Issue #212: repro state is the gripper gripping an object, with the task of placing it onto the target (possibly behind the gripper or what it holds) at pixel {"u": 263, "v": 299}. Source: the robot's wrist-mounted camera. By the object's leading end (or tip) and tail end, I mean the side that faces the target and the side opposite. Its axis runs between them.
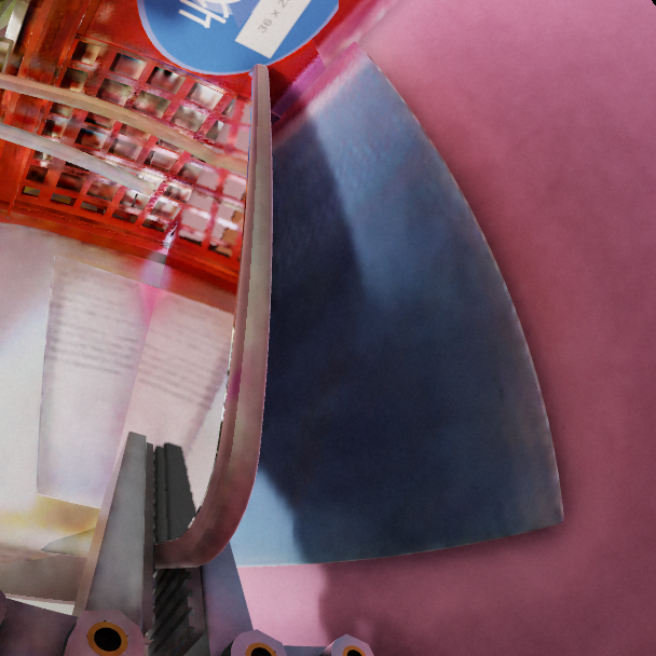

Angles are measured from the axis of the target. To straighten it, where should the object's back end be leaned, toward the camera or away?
It should be leaned toward the camera.
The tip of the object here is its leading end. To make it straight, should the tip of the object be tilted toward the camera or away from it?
The tip should be tilted 13.4° away from the camera.
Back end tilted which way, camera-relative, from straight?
Away from the camera.
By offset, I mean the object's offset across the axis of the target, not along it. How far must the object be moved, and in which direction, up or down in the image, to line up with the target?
8.3 mm up
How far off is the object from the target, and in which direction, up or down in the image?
8.3 mm down
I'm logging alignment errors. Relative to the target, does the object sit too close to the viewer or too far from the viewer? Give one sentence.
It sits too far from the viewer.
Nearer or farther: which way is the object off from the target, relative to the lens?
Farther
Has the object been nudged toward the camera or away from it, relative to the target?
Away from it
